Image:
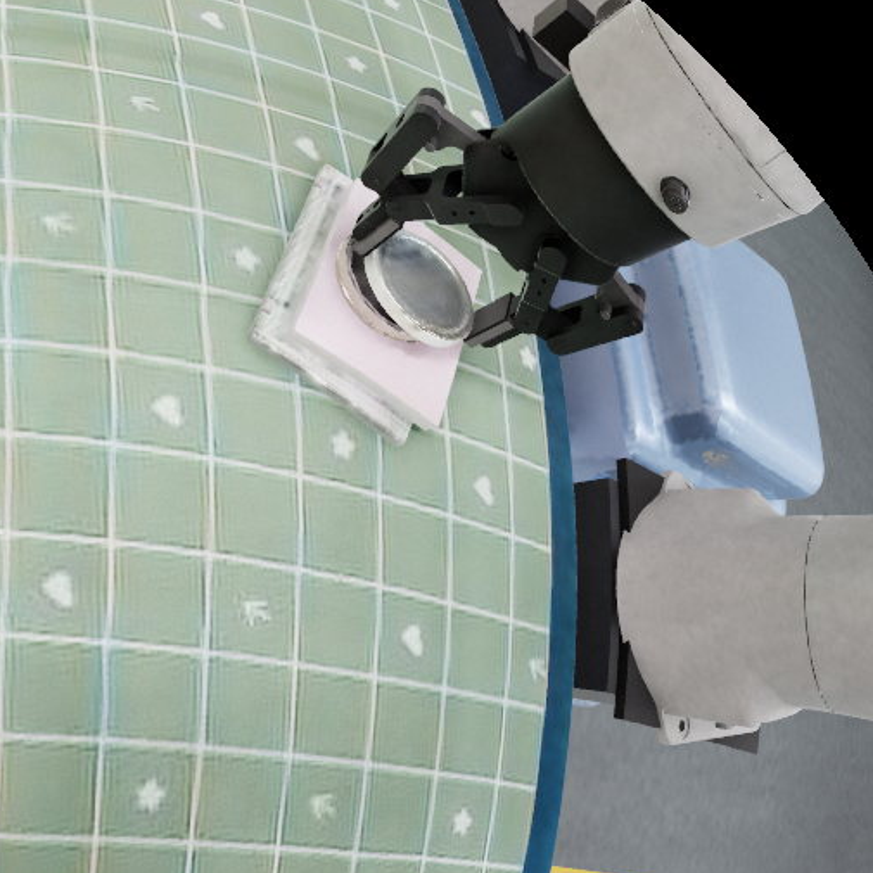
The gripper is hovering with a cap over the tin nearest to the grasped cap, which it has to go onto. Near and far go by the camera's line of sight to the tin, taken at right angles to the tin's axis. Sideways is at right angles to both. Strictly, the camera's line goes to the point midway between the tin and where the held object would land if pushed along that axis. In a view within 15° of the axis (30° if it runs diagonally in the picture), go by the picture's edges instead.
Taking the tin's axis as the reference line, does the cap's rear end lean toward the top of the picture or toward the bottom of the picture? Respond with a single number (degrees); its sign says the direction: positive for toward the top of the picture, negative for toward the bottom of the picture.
2
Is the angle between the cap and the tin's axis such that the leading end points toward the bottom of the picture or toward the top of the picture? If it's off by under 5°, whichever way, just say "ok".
ok
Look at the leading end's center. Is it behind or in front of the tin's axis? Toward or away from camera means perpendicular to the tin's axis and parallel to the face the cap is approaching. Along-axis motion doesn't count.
behind
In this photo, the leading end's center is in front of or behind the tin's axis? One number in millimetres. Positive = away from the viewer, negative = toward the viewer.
4
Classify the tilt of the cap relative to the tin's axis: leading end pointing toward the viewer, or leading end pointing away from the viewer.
toward
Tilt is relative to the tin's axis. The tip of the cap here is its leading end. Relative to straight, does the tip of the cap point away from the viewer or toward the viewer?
toward
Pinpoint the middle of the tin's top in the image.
[397, 280]
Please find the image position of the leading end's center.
[416, 289]
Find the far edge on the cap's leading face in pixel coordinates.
[445, 271]
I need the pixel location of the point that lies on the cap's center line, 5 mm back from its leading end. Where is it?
[422, 286]
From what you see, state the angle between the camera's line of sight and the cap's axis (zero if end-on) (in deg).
51°
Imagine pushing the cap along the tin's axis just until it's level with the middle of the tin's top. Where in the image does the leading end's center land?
[412, 292]
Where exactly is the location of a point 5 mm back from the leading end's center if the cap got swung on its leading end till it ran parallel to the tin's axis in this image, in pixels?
[421, 286]
